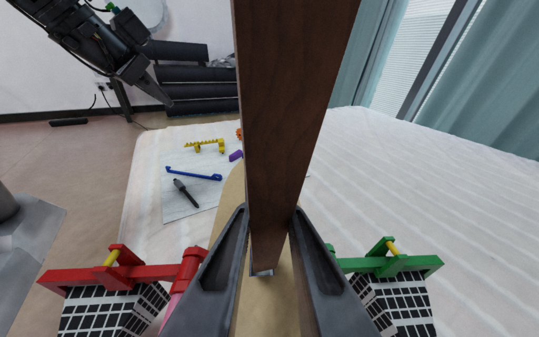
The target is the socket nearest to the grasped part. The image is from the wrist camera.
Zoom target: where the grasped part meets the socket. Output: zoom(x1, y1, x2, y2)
zoom(210, 200, 340, 330)
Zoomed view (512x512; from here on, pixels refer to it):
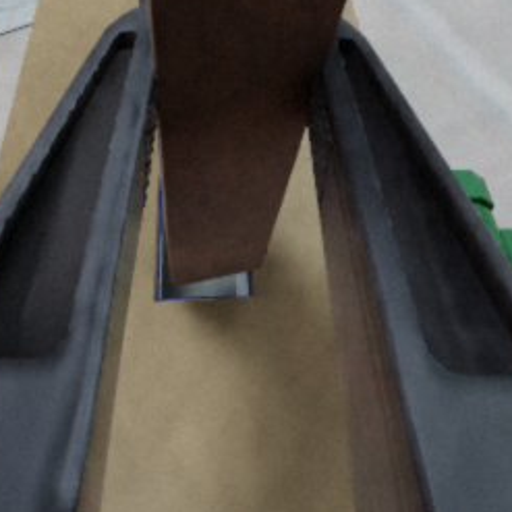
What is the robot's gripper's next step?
Tilt the grasped part's rear end 11° away from the camera, pivoting on its lower end. Twist it 8° clockwise, as seen from its rear end. Move the grasped part 1.5 mm left and 3.4 mm away from the camera. Then push it straight in.
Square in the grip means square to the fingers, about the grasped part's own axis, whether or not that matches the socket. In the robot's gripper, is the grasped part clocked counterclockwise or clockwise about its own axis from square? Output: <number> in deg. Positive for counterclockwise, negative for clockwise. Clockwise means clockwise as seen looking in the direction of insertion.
12
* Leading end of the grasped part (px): (209, 230)
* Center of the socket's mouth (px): (203, 232)
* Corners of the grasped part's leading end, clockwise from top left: (161, 193), (242, 178), (260, 269), (172, 288)
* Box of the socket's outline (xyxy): [154, 175, 253, 300]
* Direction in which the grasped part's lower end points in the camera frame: [-0.05, 0.69, 0.72]
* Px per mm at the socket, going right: 3.8
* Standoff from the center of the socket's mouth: 8.4 mm
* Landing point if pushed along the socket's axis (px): (208, 246)
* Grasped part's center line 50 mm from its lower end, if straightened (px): (218, 109)
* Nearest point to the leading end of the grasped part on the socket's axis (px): (204, 216)
